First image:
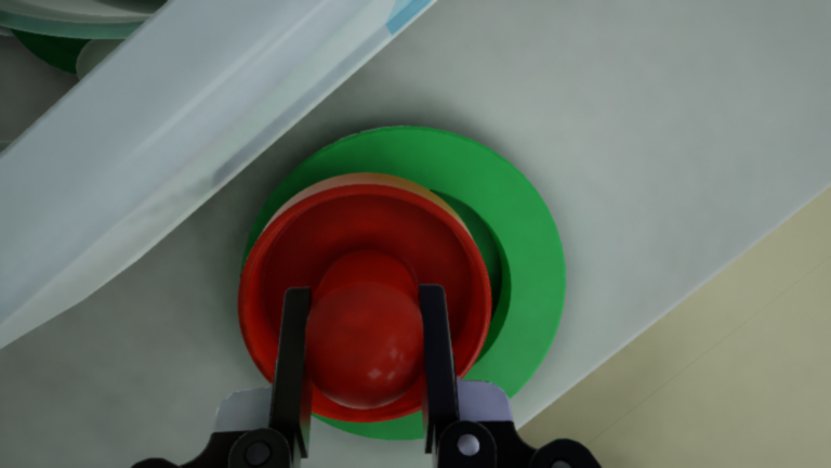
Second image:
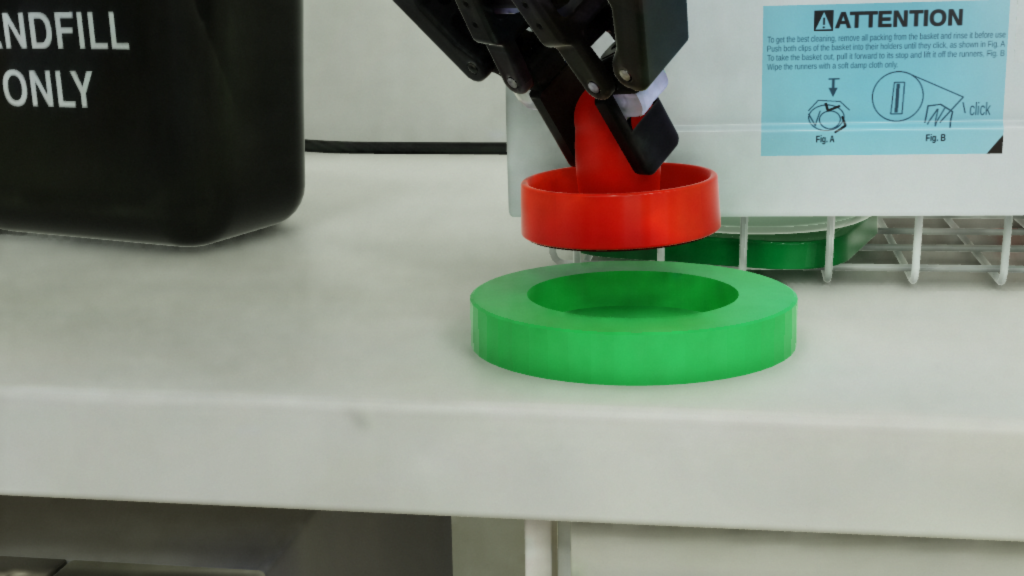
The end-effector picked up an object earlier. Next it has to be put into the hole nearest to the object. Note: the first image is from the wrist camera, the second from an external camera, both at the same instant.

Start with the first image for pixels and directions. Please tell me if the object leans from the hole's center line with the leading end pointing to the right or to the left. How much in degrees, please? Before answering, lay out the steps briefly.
Leading end at (367, 287)
50 mm back along its center line: (365, 356)
If it were straight, that would be at (368, 349)
The difference has a component of 4.2 px to the left
At about 4.26 px/mm, that's 4.2 / 4.26 = 1.0 mm
Its tail end leans asin(1.0 / 50) = 1° that way, so its leading end points to the right
Answer: right, 1°
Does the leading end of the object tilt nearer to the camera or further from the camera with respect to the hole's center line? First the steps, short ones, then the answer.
Leading end at (367, 287)
50 mm back along its center line: (365, 356)
If it were straight, that would be at (368, 349)
The difference has a component of 7.2 px further from the camera
At about 3.97 px/mm, that's 7.2 / 3.97 = 1.8 mm
Its tail end leans asin(1.8 / 50) = 2° that way, so its leading end points nearer to the camera
Answer: nearer
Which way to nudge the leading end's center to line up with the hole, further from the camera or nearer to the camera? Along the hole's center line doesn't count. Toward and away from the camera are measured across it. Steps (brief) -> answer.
The first image: leading end at (367, 287), hole at (407, 292)
The second image: leading end at (620, 231), hole at (632, 292)
Let g be the gap along the axis, d the offset away from the first image's camera, and s the offset to the right in the first image
s ≈ -13.2 mm
In the first image it looks -4.9 mm out along the axis: 0.31 g + 0.95 d + 0.1 s = -4.9
In the second image it looks 23.0 mm out along the axis: 0.97 g - 0.18 d - 0.13 s = 23.0
Solving: g = 20.0 mm, d = -10.3 mm
Answer: further
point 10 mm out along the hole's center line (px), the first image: (409, 301)
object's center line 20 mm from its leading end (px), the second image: (618, 178)
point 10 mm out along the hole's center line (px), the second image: (632, 266)
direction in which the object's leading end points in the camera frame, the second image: [0.06, 0.97, 0.23]
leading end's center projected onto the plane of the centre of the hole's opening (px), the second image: (620, 283)
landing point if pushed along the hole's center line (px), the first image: (367, 270)
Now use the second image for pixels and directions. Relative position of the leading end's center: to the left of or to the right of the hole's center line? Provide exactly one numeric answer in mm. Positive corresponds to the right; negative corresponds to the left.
-4.3
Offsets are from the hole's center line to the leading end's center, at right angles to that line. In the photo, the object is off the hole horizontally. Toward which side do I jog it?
The right side
